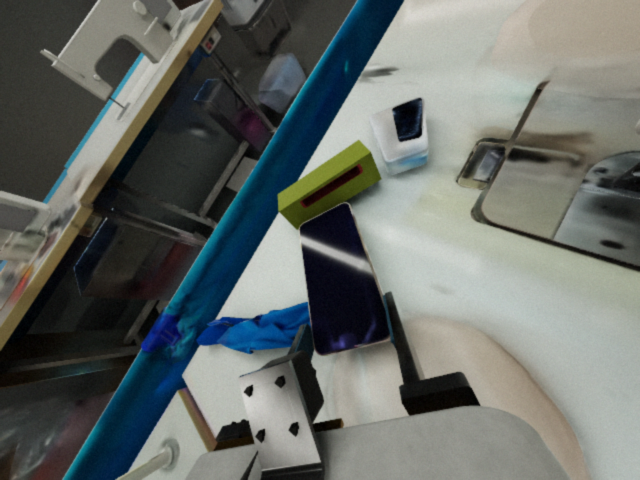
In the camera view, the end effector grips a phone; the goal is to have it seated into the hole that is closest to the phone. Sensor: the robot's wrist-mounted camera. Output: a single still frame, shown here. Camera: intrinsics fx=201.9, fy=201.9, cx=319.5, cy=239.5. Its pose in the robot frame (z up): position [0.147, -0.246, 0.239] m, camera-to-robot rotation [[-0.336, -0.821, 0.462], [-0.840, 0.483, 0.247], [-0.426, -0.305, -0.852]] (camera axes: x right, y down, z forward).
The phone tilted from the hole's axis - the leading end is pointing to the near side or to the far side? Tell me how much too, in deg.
near side, 10°

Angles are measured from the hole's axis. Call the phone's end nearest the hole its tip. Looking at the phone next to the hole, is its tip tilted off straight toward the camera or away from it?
Its tip is tilted off toward the camera.

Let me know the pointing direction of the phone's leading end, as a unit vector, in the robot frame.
[0.98, -0.11, -0.17]

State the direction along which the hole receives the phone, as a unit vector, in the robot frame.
[0.95, 0.00, -0.32]

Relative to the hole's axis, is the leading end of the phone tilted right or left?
right

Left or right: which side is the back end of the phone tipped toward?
Left

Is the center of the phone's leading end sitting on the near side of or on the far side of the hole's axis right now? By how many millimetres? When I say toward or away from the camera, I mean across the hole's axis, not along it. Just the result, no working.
far side, 31.6 mm

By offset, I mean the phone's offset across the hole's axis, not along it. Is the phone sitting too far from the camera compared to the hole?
Yes

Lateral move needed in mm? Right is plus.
20.6 mm

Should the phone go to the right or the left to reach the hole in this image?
The right
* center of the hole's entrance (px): (330,187)
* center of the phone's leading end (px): (323,214)
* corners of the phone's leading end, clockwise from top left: (300,223), (344,200), (347,205), (304,227)
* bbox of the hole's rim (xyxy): [301, 165, 361, 207]
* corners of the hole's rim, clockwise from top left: (301,200), (357,165), (361,173), (306,207)
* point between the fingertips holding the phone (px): (346,318)
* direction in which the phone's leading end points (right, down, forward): [-0.16, -0.81, 0.57]
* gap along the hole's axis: 4.5 mm
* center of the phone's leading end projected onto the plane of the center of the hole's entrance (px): (322,212)
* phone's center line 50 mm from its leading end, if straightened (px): (331,240)
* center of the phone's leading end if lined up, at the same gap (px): (331,189)
